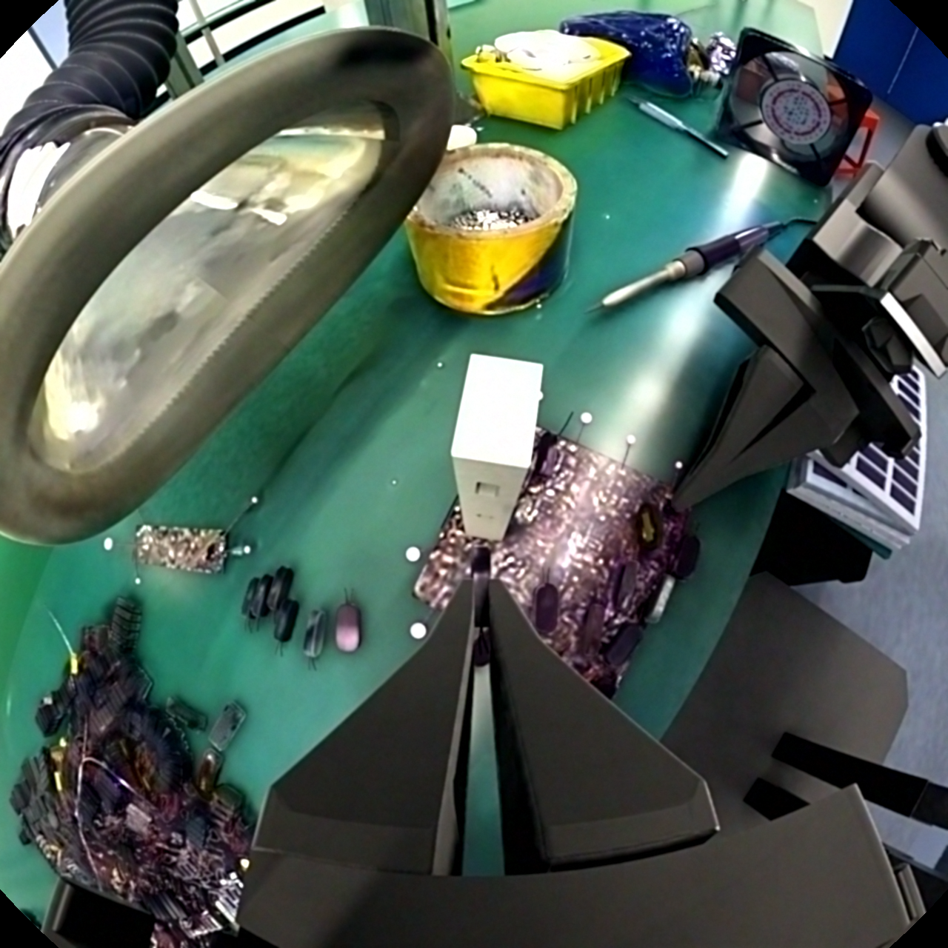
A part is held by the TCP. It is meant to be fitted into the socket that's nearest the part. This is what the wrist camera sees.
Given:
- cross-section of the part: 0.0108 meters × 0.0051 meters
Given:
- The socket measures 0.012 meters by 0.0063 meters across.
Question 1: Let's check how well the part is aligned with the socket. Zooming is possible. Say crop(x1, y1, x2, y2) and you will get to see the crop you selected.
crop(350, 440, 610, 700)
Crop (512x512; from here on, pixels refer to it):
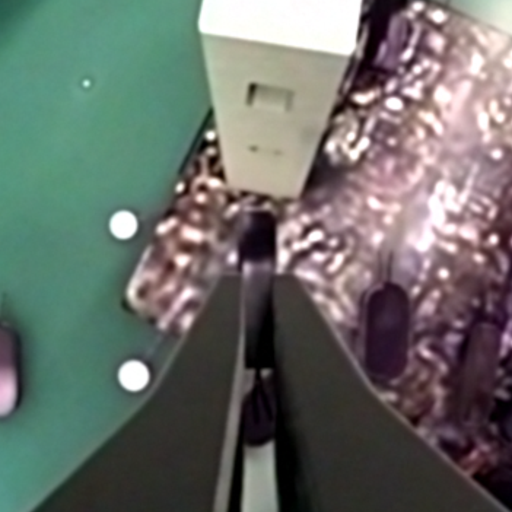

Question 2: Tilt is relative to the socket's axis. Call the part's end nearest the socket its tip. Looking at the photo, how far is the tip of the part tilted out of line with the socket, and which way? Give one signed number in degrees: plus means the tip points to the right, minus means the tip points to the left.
-10°

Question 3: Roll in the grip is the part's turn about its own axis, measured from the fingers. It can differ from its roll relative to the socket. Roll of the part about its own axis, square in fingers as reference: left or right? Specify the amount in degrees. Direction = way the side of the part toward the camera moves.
0°

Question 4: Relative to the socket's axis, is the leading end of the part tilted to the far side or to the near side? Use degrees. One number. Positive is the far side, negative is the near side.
0

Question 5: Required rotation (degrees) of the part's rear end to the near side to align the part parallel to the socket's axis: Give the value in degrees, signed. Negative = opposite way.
0

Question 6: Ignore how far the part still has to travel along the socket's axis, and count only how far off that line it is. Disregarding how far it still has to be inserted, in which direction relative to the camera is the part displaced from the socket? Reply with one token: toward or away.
away
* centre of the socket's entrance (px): [269, 98]
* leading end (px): [256, 208]
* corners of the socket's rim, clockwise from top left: [244, 81], [295, 89], [291, 113], [245, 105]
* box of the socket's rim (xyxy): [244, 81, 295, 113]
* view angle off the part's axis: 83°
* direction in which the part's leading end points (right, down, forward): [-0.01, -0.96, 0.29]
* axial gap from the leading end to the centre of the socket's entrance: 13.2 mm
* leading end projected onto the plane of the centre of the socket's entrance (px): [272, 114]
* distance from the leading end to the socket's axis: 8.3 mm
